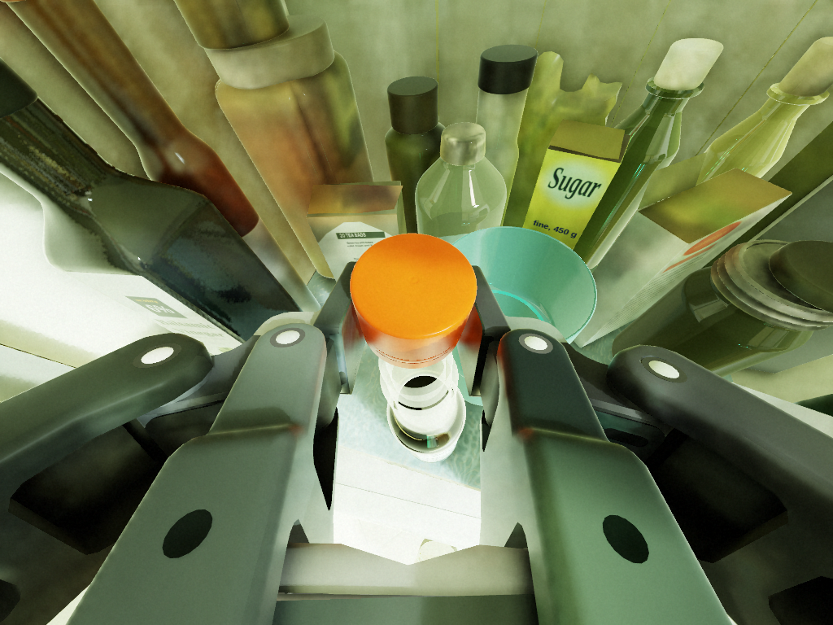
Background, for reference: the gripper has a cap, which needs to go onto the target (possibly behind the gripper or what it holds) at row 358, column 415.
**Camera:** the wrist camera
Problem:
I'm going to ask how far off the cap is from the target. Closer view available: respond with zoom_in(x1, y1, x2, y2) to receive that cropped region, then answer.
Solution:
zoom_in(300, 270, 520, 490)
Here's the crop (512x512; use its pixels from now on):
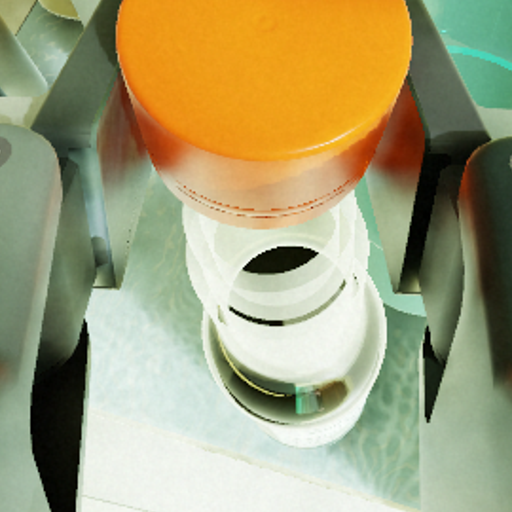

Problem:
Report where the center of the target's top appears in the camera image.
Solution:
(268, 204)

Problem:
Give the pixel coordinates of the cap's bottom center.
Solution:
(261, 116)

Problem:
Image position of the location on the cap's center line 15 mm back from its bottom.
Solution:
(263, 58)

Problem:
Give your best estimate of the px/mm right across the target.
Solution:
6.7

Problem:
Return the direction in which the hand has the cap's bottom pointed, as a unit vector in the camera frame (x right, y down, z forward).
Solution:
[-0.03, 0.47, 0.88]

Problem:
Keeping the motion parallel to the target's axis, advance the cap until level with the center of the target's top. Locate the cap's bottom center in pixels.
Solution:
(269, 163)

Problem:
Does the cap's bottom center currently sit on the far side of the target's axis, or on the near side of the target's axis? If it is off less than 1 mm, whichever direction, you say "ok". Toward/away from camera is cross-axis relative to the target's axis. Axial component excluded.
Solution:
Far side

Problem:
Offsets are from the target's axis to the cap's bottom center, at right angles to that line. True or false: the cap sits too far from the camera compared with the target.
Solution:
True

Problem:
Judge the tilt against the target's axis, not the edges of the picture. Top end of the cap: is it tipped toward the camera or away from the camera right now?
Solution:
toward

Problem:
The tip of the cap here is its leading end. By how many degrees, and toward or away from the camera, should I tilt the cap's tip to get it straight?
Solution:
5.4 degrees, toward the camera.

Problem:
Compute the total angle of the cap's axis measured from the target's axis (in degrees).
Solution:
7.6

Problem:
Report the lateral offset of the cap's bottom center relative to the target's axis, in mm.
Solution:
6.8
